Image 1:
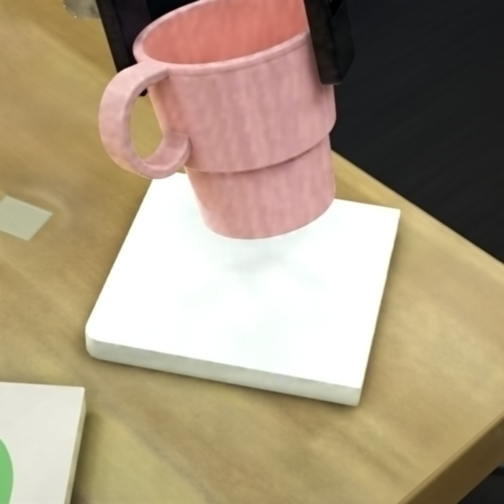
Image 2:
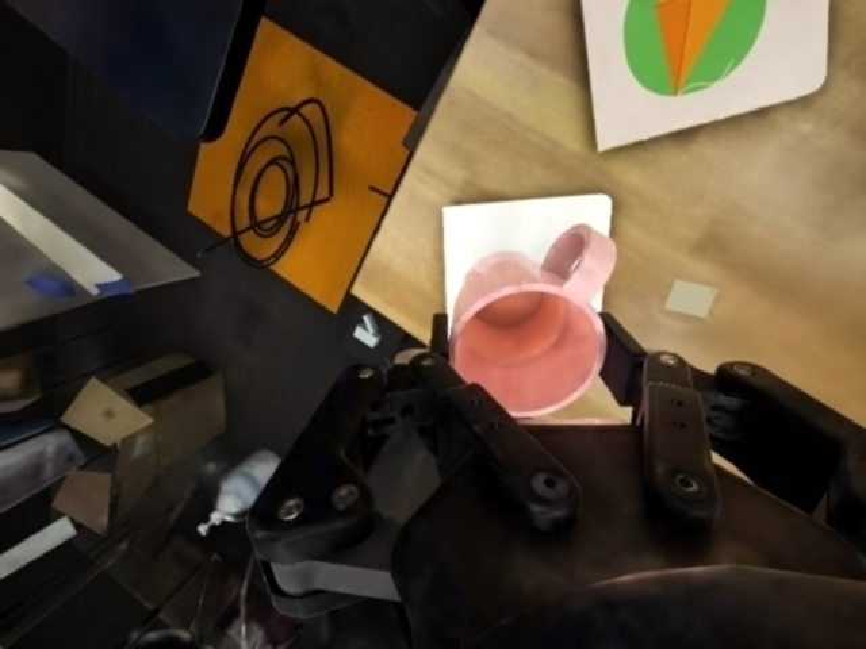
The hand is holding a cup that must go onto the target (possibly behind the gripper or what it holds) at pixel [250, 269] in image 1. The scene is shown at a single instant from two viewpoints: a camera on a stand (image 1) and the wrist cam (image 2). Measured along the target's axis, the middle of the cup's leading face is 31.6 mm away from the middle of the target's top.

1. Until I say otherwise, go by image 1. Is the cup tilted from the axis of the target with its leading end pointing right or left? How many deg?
Right, 15°
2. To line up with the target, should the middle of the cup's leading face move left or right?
Left
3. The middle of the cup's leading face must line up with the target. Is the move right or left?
Left
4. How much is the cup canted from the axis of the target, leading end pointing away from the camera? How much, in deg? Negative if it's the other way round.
-12
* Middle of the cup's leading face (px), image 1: (268, 204)
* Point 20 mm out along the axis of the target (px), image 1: (253, 228)
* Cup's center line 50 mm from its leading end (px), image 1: (238, 70)
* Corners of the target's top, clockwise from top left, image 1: (154, 165), (400, 209), (365, 393), (80, 336)
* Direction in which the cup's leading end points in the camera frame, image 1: [0.20, 0.84, 0.51]
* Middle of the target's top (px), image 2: (519, 278)
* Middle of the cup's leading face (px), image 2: (503, 292)
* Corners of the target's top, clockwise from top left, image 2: (439, 203), (613, 193), (600, 353), (447, 343)
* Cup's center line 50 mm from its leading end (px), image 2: (519, 337)
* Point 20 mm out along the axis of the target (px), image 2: (514, 285)
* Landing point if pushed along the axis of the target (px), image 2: (512, 279)
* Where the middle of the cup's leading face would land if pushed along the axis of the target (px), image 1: (263, 269)
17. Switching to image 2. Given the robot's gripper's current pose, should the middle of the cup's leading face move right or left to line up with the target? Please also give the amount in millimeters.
Right, 4.2 mm
